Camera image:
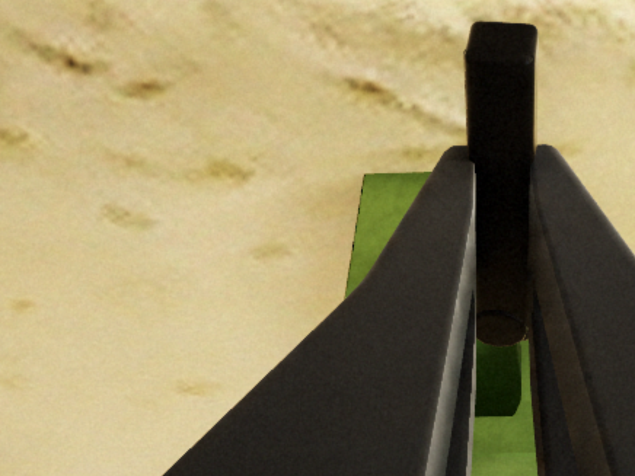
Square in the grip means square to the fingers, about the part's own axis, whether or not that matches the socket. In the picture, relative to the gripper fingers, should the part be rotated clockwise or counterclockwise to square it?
It should be rotated counterclockwise.
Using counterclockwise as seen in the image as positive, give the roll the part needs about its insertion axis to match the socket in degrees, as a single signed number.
5
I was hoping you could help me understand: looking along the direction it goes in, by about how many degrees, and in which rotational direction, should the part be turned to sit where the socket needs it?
5° counterclockwise
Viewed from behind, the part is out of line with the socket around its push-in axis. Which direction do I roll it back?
Counterclockwise
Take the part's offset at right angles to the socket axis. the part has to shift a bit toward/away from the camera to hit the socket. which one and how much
away, 2.3 mm
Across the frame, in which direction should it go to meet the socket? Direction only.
left
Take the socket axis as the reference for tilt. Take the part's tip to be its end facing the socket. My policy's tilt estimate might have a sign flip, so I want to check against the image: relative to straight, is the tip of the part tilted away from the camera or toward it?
The tip is tilted toward the camera.
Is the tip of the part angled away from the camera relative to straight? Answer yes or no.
no
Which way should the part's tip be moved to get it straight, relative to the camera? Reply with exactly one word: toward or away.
away
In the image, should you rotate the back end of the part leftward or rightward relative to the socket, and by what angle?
Leftward, 4°
